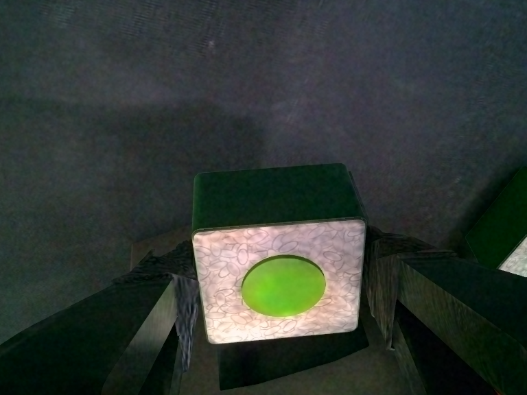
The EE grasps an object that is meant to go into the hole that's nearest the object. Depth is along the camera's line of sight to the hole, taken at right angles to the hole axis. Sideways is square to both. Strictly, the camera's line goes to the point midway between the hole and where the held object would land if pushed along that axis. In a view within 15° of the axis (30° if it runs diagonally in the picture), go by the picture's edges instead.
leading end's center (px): (278, 306)
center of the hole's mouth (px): (286, 331)
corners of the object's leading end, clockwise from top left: (207, 283), (341, 271), (357, 332), (207, 345)
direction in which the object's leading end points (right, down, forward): [0.04, 0.79, 0.61]
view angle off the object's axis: 42°
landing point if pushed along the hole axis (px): (288, 325)
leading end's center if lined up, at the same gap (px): (276, 311)
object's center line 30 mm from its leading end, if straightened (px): (239, 232)

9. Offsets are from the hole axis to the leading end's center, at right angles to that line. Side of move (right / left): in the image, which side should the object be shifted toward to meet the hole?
Left

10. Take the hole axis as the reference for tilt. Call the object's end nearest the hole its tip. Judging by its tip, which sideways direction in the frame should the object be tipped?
Right

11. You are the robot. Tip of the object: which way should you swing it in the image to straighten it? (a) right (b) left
a

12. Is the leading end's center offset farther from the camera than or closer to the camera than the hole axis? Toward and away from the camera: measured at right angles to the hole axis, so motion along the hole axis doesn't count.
farther

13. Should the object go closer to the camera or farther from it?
Closer

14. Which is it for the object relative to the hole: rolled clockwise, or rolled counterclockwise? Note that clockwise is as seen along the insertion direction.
clockwise

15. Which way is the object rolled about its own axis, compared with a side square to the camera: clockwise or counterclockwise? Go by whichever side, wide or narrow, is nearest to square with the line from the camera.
counterclockwise

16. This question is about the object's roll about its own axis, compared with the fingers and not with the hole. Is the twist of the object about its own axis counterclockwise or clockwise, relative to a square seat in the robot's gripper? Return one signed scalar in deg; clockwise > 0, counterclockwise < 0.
-1
